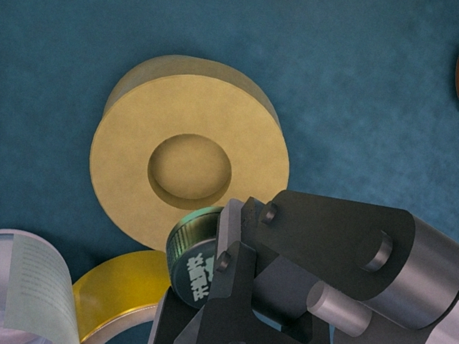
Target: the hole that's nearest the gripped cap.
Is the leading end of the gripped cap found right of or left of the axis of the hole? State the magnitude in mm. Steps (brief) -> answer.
Leading end at [211, 244], hole at [189, 173]
Gap along the axis ≈ 34.2 mm
Pushed straight in, it lands at [213, 197]
Its miss has a component of 26.1 px right
Scale that way ≈ 2.57 px/mm
Offset = 26.1 / 2.57 = 10.2 mm
Answer: 10.2 mm right
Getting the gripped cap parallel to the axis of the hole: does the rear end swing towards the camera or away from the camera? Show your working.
Leading end at [211, 244]
10 mm back along its center line: [217, 263]
If it were straight, that would be at [210, 261]
The difference has a component of 1.5 px away from the camera
At about 2.63 px/mm, that's 1.5 / 2.63 = 0.6 mm
Its rear end leans asin(0.6 / 10) = 3° that way, so its leading end points towards the camera
Answer: towards
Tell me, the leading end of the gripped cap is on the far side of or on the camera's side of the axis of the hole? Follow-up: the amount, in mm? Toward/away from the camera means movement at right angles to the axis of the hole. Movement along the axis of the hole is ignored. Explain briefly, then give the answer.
Leading end at [211, 244], hole at [189, 173]
Gap along the axis ≈ 34.2 mm
Pushed straight in, it lands at [213, 197]
Its miss has a component of 22.2 px away from the camera
Scale that way ≈ 2.3 px/mm
Offset = 22.2 / 2.3 = 9.7 mm
Answer: 9.7 mm to the far side
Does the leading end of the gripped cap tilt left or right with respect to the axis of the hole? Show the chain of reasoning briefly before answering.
Leading end at [211, 244]
10 mm back along its center line: [217, 263]
If it were straight, that would be at [210, 261]
The difference has a component of 6.8 px right
At about 3.14 px/mm, that's 6.8 / 3.14 = 2.2 mm
Its rear end leans asin(2.2 / 10) = 13° that way, so its leading end points left
Answer: left
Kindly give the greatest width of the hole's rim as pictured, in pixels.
84
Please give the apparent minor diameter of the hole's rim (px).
76
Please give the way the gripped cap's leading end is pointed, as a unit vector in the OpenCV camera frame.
[-0.22, -0.48, 0.85]
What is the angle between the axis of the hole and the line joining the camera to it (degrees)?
25
